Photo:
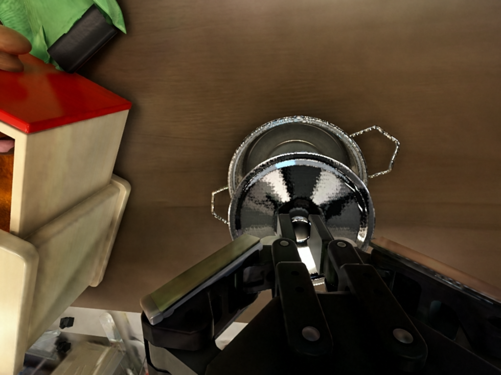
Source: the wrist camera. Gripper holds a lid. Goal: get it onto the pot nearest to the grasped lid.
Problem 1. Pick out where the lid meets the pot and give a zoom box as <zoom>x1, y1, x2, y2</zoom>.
<zoom>190, 90, 450, 350</zoom>
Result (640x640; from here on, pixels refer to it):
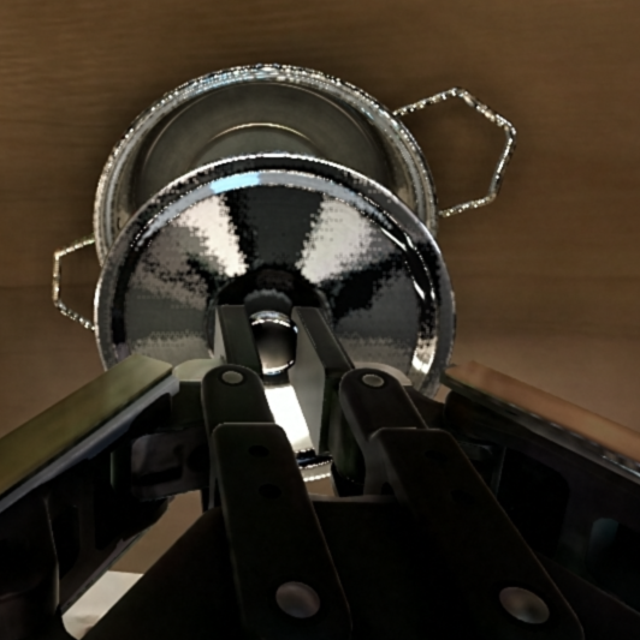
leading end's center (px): (267, 326)
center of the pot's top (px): (258, 237)
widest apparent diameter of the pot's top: 345 px
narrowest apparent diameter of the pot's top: 309 px
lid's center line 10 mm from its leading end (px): (268, 341)
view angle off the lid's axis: 22.9°
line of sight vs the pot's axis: 24.2°
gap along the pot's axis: 19 mm
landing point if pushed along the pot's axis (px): (266, 292)

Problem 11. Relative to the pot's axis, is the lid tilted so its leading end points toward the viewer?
no

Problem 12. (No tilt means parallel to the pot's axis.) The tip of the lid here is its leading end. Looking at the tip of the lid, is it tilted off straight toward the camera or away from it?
Away

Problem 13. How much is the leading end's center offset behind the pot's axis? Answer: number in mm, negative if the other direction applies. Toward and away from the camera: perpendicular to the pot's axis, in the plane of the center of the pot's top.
19

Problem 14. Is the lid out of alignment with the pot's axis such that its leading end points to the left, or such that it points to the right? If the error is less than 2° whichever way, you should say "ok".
ok
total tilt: 9.3°
